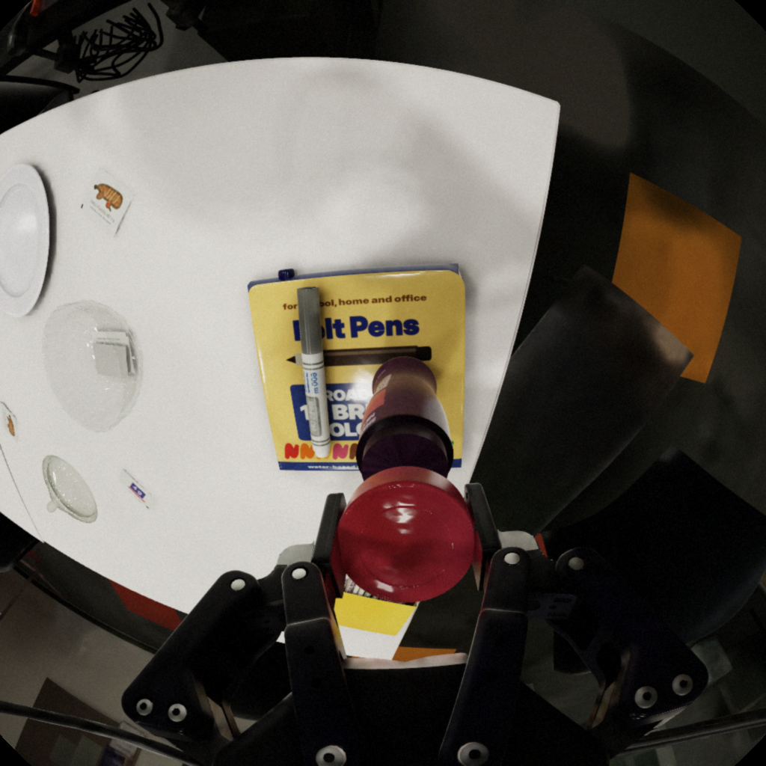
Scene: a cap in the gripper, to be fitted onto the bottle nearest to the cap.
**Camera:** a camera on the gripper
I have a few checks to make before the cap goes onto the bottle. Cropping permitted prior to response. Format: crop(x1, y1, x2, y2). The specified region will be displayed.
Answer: crop(280, 400, 540, 660)
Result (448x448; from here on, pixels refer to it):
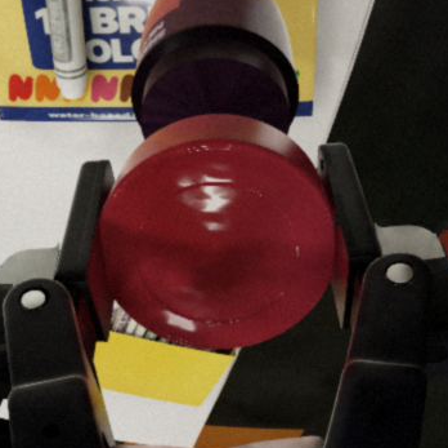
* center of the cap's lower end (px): [218, 215]
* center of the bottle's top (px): [215, 122]
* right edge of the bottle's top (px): [291, 121]
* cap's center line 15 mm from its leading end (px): [217, 244]
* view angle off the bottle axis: 36 deg
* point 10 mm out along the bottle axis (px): [215, 144]
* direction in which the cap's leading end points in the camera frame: [0.08, -0.02, 1.00]
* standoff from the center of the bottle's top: 36.6 mm
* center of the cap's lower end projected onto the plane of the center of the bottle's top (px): [218, 123]
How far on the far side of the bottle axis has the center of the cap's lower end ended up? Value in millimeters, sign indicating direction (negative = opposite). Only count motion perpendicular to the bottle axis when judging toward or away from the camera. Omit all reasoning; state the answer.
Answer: 0.3
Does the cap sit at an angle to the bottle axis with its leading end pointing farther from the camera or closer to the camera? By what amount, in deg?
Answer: 21 deg farther
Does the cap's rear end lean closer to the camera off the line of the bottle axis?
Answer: yes
